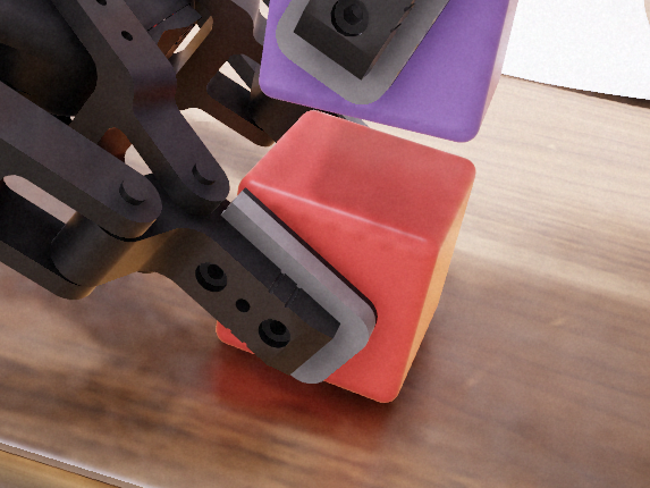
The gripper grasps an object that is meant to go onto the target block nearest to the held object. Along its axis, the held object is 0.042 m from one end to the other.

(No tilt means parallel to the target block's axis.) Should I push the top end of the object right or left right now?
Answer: Right

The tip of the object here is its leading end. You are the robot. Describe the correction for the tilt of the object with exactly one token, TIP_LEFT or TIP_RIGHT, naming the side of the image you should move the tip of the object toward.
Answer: TIP_LEFT

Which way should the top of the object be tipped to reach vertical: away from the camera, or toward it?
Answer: toward
